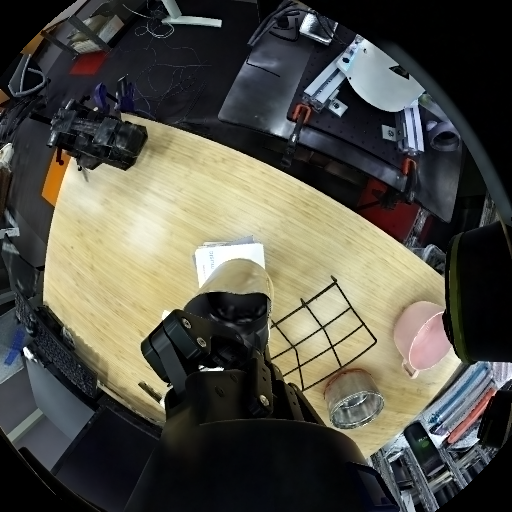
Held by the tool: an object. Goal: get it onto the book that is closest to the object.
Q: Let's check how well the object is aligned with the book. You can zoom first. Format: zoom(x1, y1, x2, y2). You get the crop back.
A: zoom(180, 190, 380, 390)
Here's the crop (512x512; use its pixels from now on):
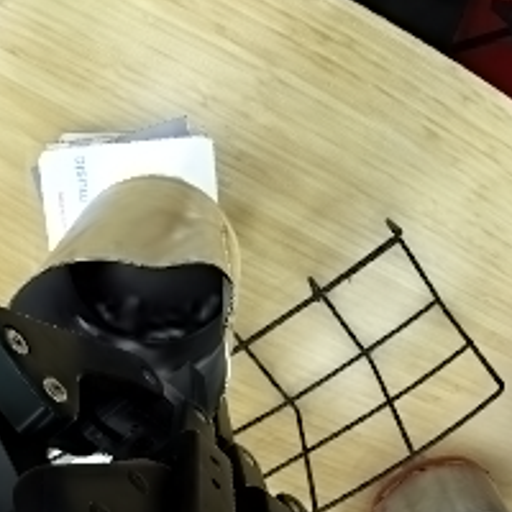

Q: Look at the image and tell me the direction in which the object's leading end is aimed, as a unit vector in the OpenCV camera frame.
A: [0.07, -0.17, 0.98]

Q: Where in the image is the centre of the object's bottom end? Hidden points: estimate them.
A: [151, 261]

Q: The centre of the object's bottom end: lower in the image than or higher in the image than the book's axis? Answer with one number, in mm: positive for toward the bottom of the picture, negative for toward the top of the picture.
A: -1.5

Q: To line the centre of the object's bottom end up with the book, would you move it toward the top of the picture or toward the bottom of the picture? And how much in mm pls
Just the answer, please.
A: down, 1.5 mm

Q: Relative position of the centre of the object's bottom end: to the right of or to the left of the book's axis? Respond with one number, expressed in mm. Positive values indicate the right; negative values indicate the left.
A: 24.0

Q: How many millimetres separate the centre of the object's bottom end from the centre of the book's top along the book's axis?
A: Can't tell exactly from this far: about 54 to 86 mm. A closer look would help.

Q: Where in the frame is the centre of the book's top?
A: [129, 222]

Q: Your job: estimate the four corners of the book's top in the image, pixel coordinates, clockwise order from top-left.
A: [36, 150], [212, 135], [225, 292], [57, 298]

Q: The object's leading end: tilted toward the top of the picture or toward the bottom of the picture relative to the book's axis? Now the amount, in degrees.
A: up, 1 deg

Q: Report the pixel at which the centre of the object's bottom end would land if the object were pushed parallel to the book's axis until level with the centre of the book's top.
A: [172, 220]

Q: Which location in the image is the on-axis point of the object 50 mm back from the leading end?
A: [130, 309]
